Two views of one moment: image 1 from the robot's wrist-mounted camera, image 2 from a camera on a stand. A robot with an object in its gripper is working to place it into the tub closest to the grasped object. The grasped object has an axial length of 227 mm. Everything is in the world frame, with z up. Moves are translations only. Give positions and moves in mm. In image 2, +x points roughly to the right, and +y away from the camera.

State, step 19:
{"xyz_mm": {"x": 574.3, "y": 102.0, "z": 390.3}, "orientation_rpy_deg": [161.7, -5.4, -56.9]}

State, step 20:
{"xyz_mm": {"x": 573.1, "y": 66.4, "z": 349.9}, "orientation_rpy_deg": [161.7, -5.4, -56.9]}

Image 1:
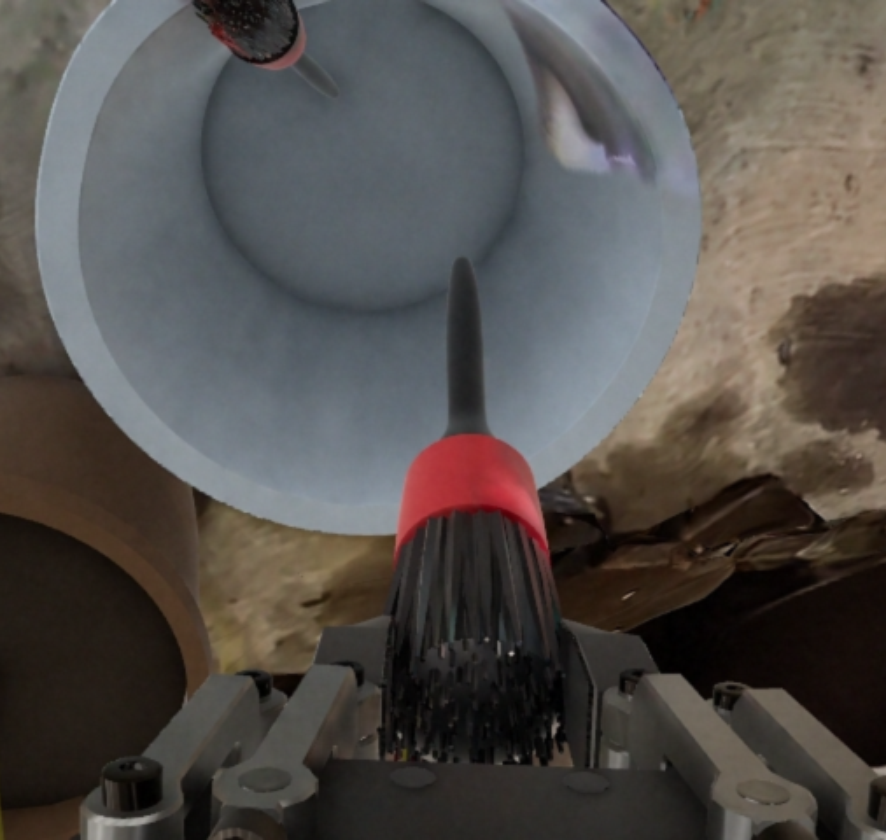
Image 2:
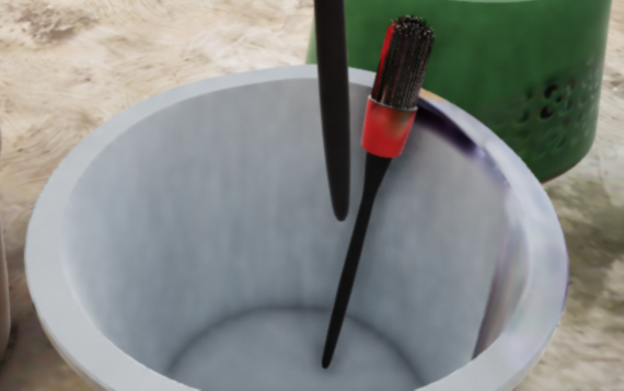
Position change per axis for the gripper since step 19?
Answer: {"x": -1.2, "y": -35.6, "z": -40.4}

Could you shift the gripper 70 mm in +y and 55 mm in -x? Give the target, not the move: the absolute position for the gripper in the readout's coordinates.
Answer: {"x": 518.1, "y": 136.4, "z": 349.9}
